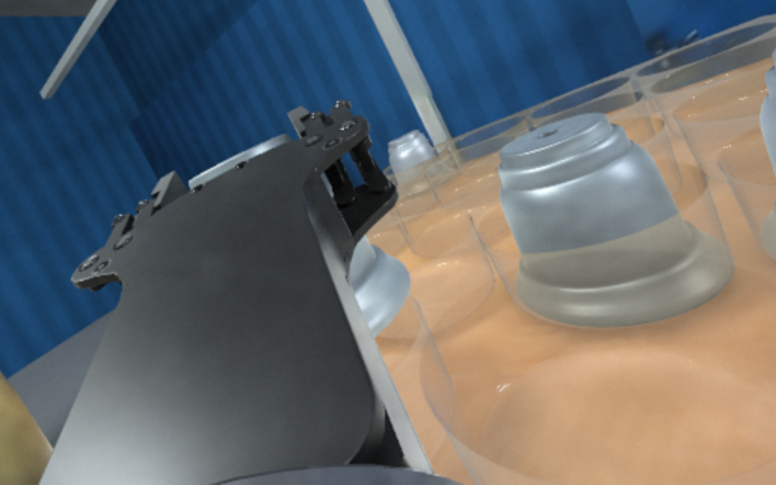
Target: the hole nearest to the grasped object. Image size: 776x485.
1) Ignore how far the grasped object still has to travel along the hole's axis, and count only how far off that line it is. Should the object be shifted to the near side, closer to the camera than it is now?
No
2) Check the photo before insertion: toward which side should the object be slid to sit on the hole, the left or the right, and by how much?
The left, 4.7 mm
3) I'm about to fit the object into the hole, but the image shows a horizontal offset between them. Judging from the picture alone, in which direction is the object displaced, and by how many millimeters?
Right, 4.7 mm.
